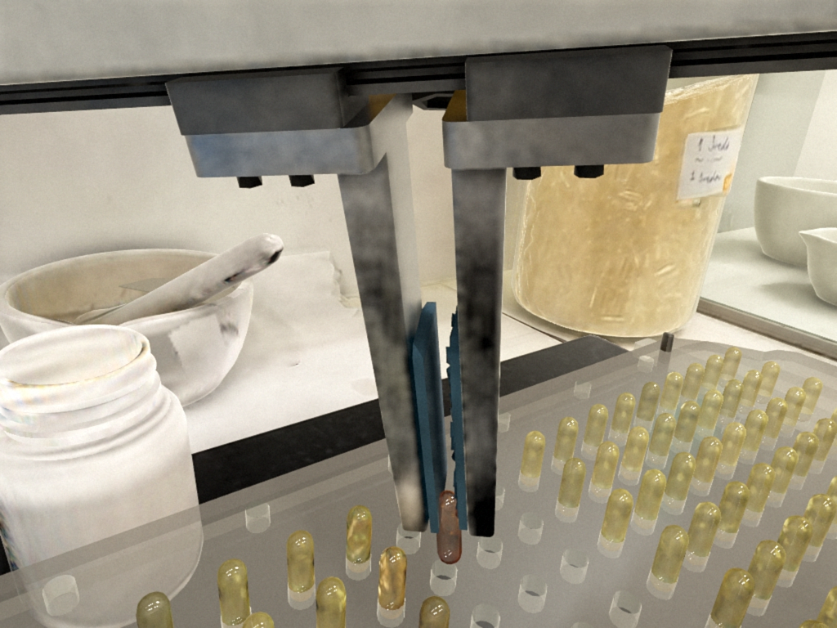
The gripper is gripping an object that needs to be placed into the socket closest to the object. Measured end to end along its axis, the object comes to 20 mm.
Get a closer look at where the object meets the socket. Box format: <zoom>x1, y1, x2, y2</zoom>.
<zoom>380, 488, 520, 628</zoom>
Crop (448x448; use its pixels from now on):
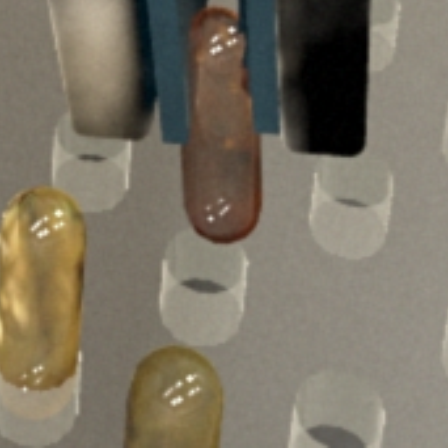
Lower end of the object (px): (224, 235)
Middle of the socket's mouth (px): (205, 259)
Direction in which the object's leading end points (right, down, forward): [0.05, 0.96, 0.27]
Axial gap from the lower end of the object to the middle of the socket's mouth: 1.8 mm
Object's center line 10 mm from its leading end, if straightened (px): (234, 134)
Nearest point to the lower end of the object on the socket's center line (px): (207, 242)
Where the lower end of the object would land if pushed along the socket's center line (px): (222, 252)
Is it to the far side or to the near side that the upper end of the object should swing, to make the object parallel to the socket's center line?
Near side
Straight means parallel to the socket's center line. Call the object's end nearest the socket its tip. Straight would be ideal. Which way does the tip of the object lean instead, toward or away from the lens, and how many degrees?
Toward the lens, 5.7°
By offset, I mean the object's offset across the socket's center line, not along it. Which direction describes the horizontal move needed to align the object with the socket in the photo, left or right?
Left
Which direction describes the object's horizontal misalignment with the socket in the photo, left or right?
Right
